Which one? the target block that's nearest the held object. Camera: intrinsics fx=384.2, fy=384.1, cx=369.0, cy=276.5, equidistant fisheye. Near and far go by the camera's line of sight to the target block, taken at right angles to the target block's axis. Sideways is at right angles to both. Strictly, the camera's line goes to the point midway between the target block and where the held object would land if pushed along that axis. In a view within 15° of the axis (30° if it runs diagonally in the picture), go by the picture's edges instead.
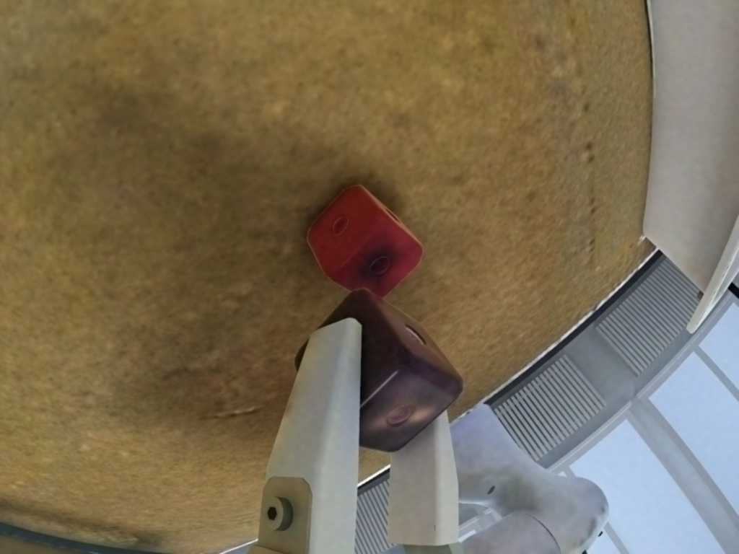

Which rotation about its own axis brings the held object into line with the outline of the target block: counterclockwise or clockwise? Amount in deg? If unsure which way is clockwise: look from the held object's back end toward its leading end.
0.6° clockwise
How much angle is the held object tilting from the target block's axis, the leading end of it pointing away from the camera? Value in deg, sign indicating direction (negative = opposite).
7.6
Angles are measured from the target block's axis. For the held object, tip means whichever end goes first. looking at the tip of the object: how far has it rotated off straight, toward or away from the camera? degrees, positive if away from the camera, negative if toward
+7.6°
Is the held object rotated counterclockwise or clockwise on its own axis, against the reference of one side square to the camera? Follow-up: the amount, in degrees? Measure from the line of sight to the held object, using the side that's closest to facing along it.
25.4° counterclockwise
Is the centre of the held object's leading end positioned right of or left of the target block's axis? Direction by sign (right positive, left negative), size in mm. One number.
-21
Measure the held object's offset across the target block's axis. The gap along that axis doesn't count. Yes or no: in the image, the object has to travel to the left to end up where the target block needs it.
No
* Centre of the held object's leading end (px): (357, 338)
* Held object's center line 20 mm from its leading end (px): (379, 378)
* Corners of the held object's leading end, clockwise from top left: (356, 280), (419, 321), (358, 383), (289, 355)
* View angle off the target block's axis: 46.6°
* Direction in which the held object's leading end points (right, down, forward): [-0.37, -0.52, 0.77]
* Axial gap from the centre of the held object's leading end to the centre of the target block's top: 24 mm
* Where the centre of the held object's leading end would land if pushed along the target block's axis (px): (334, 295)
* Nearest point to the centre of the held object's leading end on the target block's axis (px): (409, 306)
